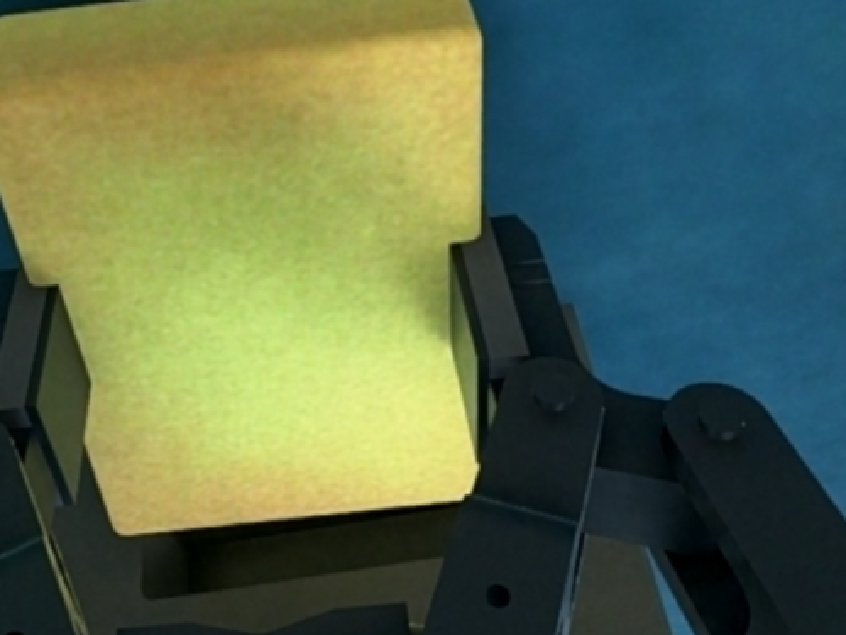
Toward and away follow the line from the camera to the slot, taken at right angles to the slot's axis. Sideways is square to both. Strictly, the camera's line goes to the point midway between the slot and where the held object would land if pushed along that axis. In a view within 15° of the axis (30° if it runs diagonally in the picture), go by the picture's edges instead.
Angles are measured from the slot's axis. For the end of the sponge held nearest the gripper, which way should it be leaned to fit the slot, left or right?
left

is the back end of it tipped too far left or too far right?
right

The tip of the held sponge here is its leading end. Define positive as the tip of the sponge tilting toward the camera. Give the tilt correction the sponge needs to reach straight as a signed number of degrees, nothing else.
-5

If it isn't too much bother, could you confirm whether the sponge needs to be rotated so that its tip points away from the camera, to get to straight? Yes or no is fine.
Yes
